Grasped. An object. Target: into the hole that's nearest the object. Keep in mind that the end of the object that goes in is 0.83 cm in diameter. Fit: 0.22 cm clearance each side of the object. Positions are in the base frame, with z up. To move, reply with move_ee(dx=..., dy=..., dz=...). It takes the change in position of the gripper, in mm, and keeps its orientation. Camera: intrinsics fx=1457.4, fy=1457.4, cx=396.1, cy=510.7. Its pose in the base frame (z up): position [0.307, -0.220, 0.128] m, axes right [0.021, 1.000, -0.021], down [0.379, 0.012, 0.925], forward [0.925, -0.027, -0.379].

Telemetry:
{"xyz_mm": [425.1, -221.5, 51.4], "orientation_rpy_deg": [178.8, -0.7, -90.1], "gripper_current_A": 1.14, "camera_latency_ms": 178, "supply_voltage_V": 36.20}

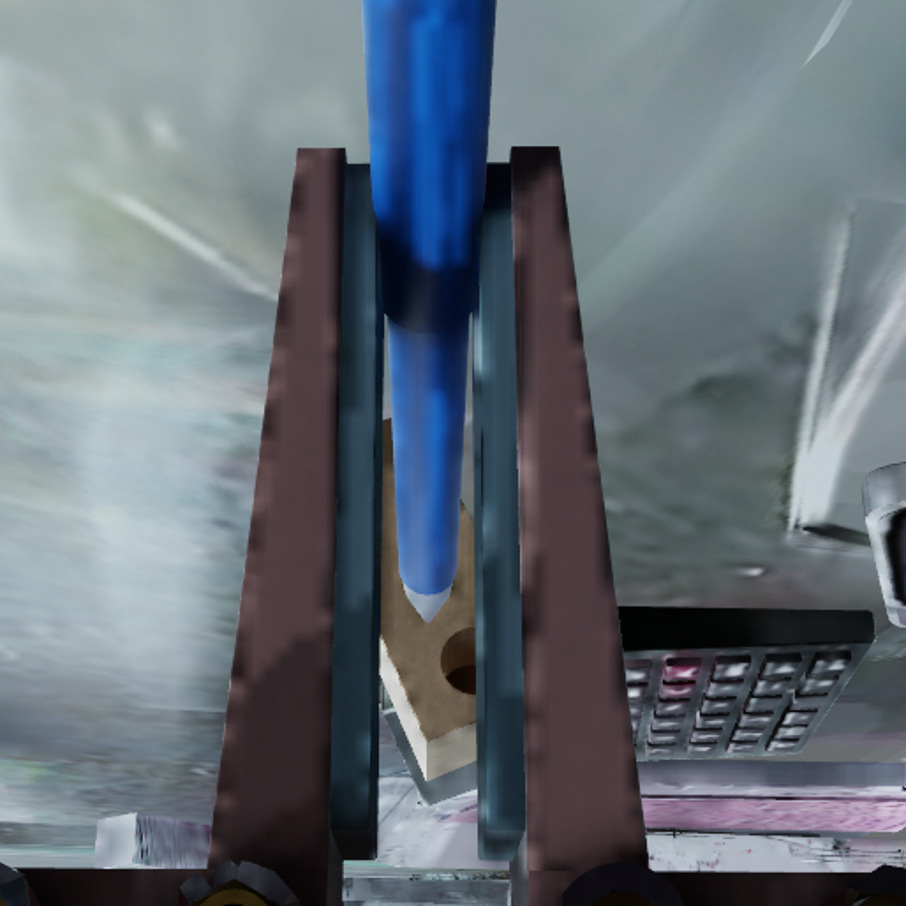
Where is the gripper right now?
[425.1, -221.5, 51.4]
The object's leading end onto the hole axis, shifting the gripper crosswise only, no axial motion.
move_ee(dx=0.0, dy=8.6, dz=-5.0)
